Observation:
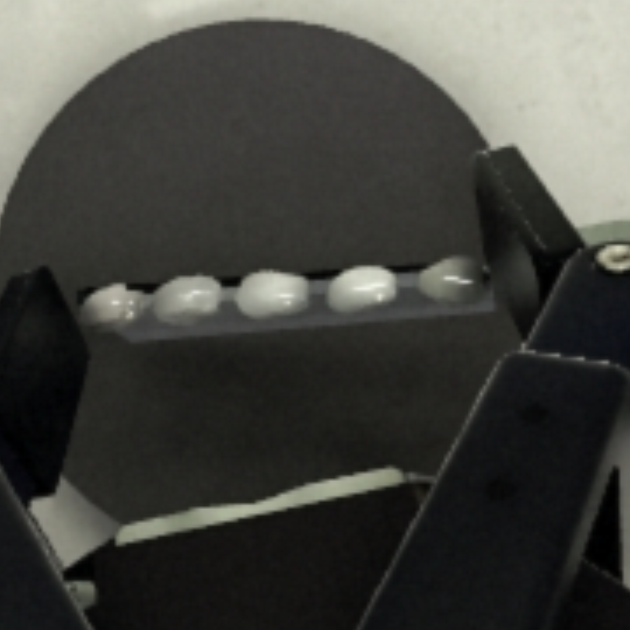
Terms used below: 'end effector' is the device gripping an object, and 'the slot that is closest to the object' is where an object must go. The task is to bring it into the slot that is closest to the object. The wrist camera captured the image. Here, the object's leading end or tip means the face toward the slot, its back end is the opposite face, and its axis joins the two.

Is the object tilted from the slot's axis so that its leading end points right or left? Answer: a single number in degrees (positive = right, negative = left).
7.6
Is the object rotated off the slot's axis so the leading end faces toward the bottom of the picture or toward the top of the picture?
Down
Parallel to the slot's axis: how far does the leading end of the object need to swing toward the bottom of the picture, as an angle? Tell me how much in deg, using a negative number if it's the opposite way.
-7.3
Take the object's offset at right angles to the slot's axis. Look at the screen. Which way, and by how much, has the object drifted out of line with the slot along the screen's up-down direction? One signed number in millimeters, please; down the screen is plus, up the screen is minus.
+8.2 mm
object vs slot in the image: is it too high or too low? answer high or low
low
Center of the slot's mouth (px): [249, 285]
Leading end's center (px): [303, 322]
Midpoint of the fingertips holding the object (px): [267, 235]
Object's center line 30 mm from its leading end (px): [269, 295]
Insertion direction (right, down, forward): [0.11, 0.04, 0.99]
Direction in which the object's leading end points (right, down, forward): [0.24, 0.17, 0.96]
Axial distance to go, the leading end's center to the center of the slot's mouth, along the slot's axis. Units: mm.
Unclear from nearly end-on: about 0 to 12 mm. A side view would help.
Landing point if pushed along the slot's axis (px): [305, 323]
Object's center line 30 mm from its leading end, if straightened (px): [292, 317]
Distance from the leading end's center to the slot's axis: 14.7 mm
